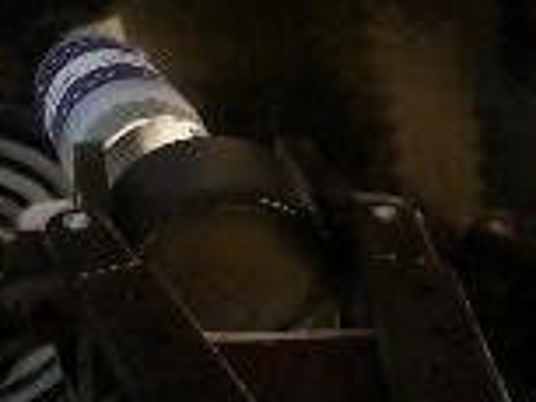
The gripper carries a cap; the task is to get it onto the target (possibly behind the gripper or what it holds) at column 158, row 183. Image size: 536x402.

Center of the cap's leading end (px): [201, 218]
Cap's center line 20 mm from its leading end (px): [220, 281]
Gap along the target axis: 33.8 mm
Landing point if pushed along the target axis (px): [159, 164]
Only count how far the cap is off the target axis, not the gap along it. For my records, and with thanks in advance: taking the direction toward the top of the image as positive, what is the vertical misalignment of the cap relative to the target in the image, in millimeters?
+5.6 mm
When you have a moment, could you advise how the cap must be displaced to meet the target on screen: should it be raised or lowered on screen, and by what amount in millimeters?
Lowered, 5.6 mm
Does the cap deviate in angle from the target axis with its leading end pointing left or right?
Right
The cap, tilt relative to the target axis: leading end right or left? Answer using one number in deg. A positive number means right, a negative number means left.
8
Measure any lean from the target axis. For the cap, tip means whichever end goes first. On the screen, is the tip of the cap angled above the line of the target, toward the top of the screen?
Yes
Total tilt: 14°
